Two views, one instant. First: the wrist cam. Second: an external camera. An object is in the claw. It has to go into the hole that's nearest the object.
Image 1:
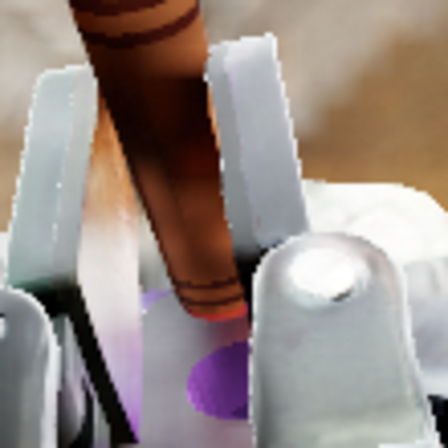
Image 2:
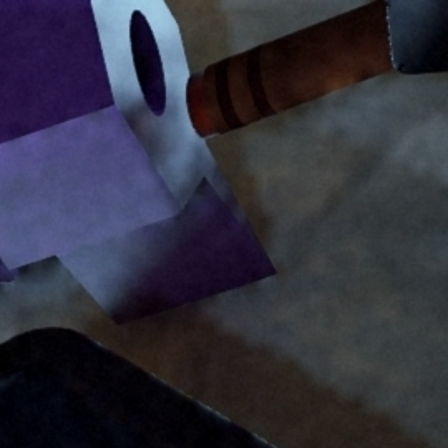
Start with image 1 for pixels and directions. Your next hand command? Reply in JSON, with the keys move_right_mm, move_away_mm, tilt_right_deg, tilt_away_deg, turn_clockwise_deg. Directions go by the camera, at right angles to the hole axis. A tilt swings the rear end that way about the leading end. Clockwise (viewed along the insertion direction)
{"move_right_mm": -0.1, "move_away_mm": -12.3, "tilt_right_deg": 0, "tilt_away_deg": 4, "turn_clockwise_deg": 0}

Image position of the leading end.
(223,300)

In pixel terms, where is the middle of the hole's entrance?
(247,379)

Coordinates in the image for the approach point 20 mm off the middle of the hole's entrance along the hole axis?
(225,307)

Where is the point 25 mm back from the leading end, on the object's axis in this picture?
(196,209)

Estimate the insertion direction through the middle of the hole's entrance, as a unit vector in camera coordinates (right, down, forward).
[0.13, 0.57, 0.81]

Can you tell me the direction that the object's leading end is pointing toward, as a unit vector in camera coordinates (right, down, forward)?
[0.11, 0.53, 0.84]

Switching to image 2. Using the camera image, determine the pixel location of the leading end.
(195,107)

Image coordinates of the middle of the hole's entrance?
(147,62)

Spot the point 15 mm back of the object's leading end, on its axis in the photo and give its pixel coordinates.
(290,70)

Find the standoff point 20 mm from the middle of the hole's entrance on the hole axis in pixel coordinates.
(281,16)

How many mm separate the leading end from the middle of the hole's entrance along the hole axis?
1.8 mm

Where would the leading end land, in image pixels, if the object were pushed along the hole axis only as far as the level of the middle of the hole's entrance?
(183,111)

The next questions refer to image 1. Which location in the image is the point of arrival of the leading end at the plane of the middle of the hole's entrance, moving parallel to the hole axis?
(225,306)
